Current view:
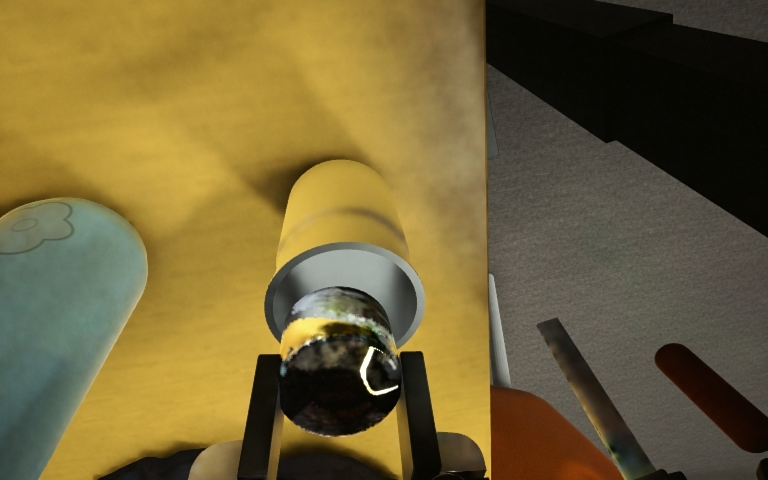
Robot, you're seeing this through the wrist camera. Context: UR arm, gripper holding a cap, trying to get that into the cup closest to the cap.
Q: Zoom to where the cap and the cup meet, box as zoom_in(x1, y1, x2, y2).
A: zoom_in(170, 150, 500, 480)
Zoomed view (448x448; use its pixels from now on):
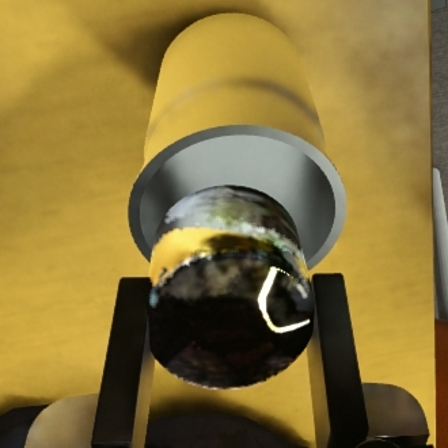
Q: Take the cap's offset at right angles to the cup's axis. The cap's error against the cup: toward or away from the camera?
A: Away
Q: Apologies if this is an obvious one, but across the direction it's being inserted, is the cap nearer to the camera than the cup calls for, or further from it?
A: further
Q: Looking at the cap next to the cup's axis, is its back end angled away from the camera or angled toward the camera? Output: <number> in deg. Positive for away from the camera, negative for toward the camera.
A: -9
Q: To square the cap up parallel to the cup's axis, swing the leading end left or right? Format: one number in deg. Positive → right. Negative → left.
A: 2
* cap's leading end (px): (226, 247)
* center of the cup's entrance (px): (239, 214)
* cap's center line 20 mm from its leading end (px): (230, 297)
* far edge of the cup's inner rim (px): (241, 284)
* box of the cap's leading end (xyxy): [153, 183, 298, 306]
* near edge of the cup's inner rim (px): (236, 132)
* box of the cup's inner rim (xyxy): [139, 133, 334, 284]
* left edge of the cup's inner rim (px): (140, 219)
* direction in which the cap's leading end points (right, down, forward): [-0.13, -0.39, 0.91]
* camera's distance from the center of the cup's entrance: 16.7 cm
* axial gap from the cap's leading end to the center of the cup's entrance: 8 mm
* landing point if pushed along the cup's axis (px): (226, 227)
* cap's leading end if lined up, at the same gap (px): (240, 234)
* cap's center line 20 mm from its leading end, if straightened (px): (228, 307)
